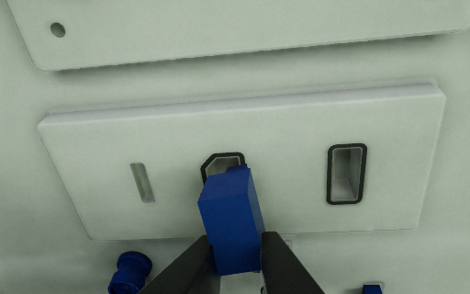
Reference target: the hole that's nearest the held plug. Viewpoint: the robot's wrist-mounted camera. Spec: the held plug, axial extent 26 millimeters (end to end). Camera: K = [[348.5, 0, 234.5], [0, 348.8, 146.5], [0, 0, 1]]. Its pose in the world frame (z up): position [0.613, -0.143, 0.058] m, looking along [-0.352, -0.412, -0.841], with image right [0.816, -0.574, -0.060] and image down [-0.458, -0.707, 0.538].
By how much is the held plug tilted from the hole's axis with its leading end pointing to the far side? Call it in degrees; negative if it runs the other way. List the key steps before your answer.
If it were straight, the held plug would be seen about 40° from end-on
It's seen about 25° from end-on
Its tail end leans 40 - 25 = 15° to the near side, so its leading end points to the far side
=> 15

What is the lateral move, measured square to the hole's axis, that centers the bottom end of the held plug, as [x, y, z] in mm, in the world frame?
[-3.4, 3.1, 0.0]

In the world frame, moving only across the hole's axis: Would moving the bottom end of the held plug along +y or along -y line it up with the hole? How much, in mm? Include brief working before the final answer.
Move right ≈ -4.6 mm, along [0.77, -0.64, 0.00]
Move to the far side ≈ -0.2 mm, along [-0.64, -0.77, 0.00]
y: -4.6 × -0.64 + -0.2 × -0.77 = 3.1 mm
=> +y, 3.1 mm

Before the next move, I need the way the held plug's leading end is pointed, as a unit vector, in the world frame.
[-0.13, -0.22, -0.97]

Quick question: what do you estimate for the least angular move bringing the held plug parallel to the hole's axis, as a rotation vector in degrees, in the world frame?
[13, -7, 0]

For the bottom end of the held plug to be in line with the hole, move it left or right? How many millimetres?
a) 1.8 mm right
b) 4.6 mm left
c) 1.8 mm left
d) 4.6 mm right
b

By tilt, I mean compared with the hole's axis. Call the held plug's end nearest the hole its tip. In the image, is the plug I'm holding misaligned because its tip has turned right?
Yes

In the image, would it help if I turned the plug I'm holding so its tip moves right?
No

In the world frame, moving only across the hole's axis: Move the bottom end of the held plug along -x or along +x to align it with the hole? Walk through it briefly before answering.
Move right ≈ -4.6 mm, along [0.77, -0.64, 0.00]
Move to the far side ≈ -0.2 mm, along [-0.64, -0.77, 0.00]
x: -4.6 × 0.77 + -0.2 × -0.64 = -3.4 mm
=> -x

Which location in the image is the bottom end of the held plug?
(240, 190)

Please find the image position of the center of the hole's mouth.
(226, 183)

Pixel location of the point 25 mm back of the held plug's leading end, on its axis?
(233, 233)

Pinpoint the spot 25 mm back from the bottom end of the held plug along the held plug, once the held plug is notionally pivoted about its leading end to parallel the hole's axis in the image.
(235, 254)

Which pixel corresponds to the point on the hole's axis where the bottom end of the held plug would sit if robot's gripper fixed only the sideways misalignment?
(225, 188)

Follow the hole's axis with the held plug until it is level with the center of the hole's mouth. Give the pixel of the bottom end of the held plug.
(240, 185)
